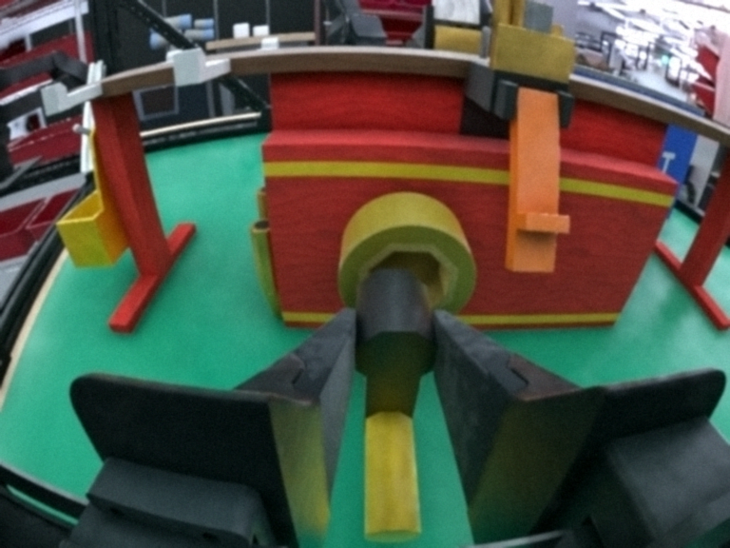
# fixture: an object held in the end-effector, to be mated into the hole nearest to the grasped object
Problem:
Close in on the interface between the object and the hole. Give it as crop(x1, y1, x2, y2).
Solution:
crop(260, 138, 670, 548)
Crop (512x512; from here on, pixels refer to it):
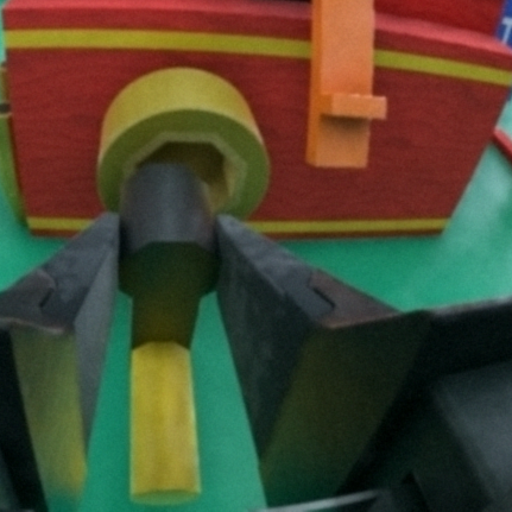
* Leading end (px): (163, 198)
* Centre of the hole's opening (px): (184, 184)
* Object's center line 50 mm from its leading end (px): (175, 371)
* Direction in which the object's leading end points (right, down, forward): [0.00, -0.58, 0.81]
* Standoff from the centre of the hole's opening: 7 mm
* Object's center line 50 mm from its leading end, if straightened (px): (172, 375)
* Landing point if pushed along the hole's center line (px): (161, 181)

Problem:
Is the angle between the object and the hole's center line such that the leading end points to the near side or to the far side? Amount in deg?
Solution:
Far side, 1 degree

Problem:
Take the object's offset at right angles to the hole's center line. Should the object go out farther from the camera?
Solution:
Yes

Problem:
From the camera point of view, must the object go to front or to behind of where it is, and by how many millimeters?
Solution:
To behind, 2 mm

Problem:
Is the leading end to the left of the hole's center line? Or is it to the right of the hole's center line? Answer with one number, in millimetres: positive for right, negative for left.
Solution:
-6

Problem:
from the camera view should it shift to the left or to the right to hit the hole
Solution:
to the right
